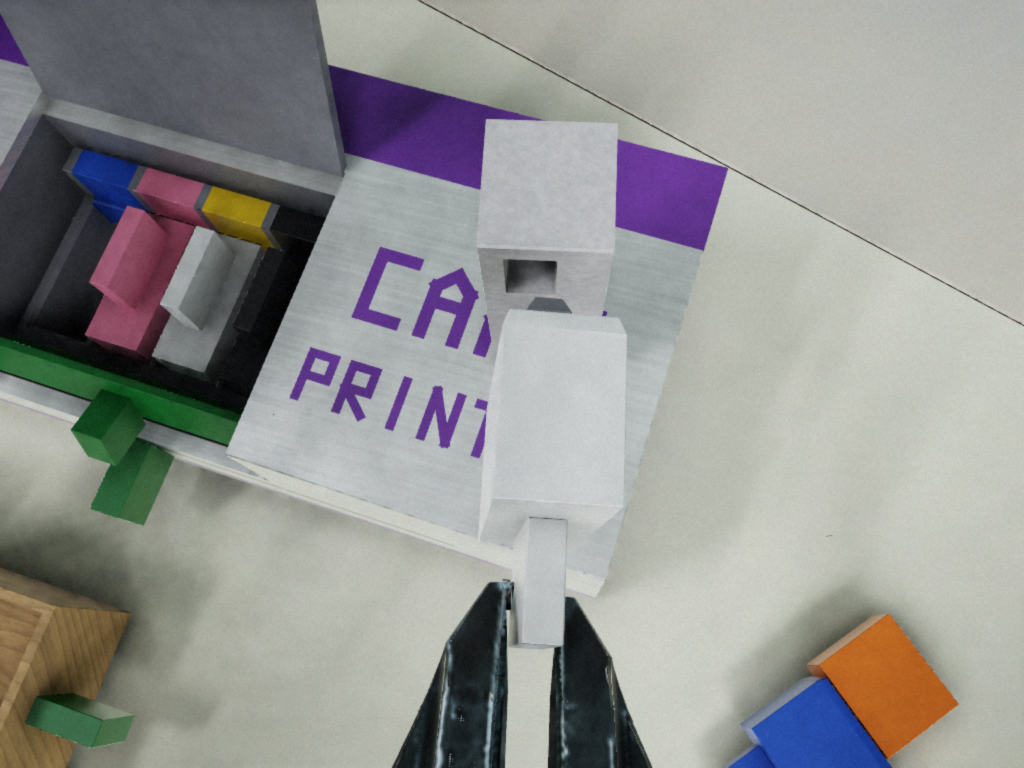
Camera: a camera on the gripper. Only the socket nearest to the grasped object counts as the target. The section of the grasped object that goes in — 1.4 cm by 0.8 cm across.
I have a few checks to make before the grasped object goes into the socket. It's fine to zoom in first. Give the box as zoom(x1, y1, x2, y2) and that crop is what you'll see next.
zoom(310, 180, 760, 630)
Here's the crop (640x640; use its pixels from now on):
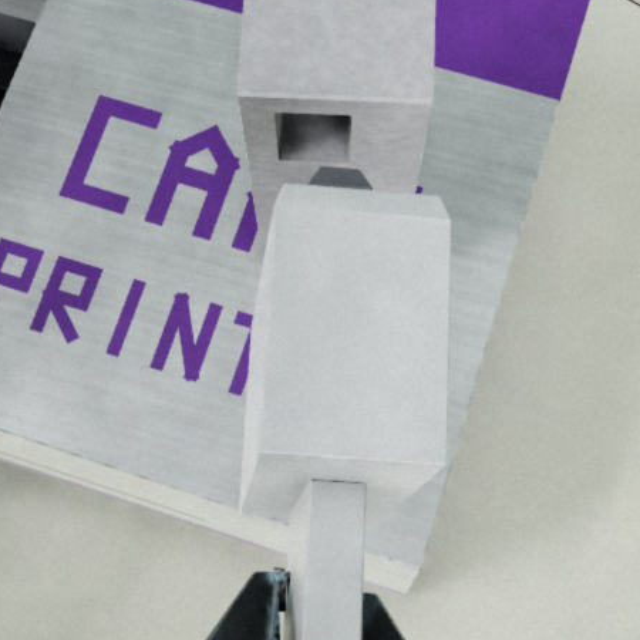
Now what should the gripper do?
Turn the grasped object 6.1 degrees counterclockwise, as seen from its tail end. Shift the grasped object 0.31 cm left and 0.89 cm to the far side. Then slide it straight in.
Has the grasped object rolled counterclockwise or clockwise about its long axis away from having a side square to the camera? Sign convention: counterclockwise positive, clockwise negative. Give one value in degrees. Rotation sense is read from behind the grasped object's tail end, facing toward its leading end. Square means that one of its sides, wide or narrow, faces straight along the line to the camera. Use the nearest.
-5.5
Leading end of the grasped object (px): (334, 183)
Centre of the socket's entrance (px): (313, 138)
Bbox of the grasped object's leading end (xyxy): [305, 161, 366, 203]
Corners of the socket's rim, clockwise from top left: (274, 112), (351, 115), (349, 163), (278, 160)
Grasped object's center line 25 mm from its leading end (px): (325, 373)
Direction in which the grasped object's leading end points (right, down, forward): [0.06, -0.95, 0.31]
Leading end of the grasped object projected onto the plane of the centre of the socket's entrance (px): (338, 112)
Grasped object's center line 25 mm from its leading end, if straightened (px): (325, 374)
